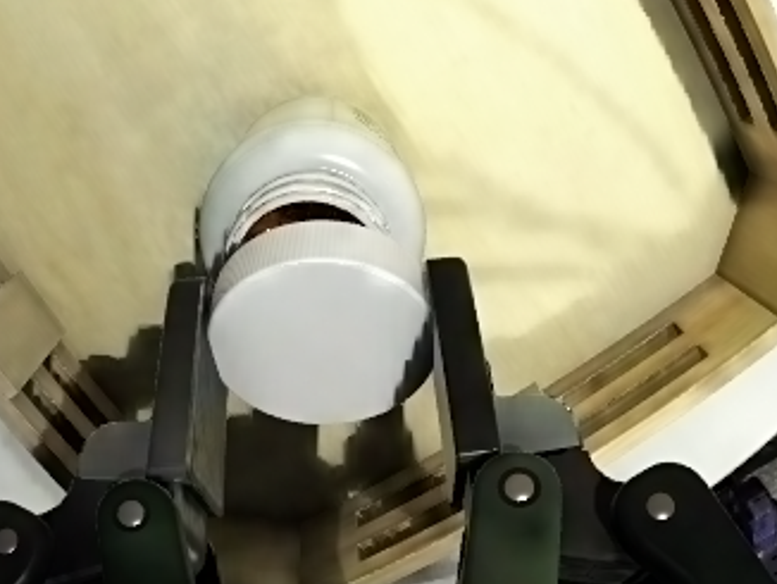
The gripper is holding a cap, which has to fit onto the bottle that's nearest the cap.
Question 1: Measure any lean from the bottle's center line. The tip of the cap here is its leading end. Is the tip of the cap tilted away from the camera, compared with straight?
No

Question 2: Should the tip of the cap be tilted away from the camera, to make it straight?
Yes

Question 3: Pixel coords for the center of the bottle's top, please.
(309, 274)

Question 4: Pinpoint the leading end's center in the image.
(323, 310)

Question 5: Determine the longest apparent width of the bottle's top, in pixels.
167

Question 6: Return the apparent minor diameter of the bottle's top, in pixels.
155

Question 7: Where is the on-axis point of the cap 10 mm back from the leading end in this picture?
(323, 349)

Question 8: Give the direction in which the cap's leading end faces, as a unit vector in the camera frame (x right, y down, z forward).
[-0.05, -0.50, 0.87]

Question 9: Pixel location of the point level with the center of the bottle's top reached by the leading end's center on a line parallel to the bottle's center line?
(323, 275)
